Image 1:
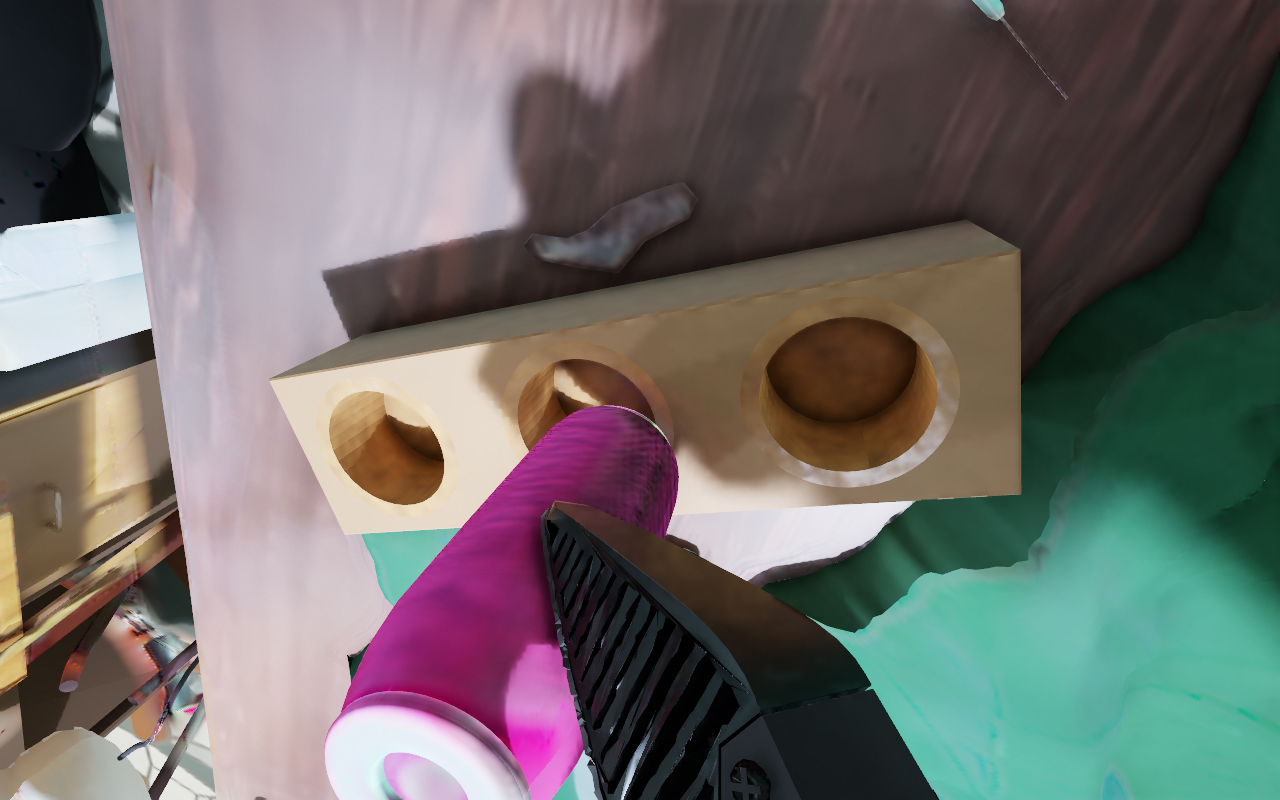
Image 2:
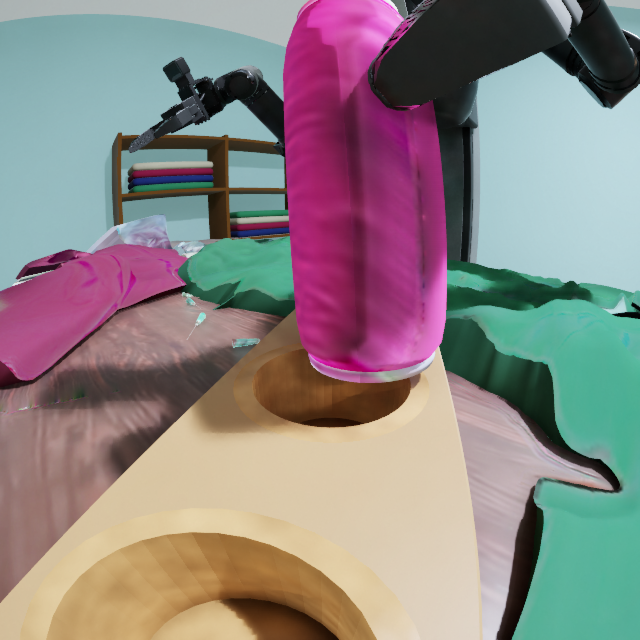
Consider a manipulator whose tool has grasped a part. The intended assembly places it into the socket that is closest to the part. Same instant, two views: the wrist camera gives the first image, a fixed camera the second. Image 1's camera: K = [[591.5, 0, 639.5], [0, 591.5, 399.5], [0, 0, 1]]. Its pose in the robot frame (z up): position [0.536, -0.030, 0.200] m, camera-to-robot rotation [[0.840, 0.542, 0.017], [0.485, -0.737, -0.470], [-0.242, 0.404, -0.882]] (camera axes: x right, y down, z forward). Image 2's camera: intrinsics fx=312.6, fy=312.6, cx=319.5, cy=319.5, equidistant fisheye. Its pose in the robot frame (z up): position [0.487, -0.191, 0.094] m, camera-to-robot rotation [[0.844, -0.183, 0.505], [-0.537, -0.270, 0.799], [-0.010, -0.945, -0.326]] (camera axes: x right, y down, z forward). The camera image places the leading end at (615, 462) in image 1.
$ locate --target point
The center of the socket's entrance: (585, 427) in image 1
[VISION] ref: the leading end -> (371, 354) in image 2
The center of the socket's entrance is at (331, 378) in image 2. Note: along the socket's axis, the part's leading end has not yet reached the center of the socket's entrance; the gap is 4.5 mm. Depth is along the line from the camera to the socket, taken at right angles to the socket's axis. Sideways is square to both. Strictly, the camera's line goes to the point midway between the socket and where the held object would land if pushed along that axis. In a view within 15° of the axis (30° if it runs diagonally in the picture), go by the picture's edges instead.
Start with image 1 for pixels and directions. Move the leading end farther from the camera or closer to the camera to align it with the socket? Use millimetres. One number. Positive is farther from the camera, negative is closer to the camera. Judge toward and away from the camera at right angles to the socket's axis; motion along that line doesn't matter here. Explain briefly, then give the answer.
Image 1: leading end at (615, 462), socket at (585, 427)
Image 2: leading end at (371, 354), socket at (331, 378)
Let g be the gap along the axis, d the offset away from image 1's camera, and s the offset to the right in image 1
s ≈ 13.0 mm
In image 1 it looks 3.2 mm out along the axis: 0.55 g + 0.83 d - 0.06 s = 3.2
In image 2 it looks 6.9 mm out along the axis: 0.87 g - 0.41 d + 0.28 s = 6.9
Solving: g = 4.6 mm, d = 1.8 mm
=> -1.8
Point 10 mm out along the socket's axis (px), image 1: (574, 443)
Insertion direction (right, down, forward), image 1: [0.24, -0.40, 0.88]
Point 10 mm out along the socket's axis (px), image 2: (331, 345)
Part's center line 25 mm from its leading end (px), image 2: (369, 268)
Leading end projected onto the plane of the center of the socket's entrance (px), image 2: (370, 368)
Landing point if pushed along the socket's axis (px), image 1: (619, 455)
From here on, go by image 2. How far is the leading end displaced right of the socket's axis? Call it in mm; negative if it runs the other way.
11.2
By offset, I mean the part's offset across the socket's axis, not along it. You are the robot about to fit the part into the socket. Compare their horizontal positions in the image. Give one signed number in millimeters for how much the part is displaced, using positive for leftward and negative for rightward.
-11.2 mm
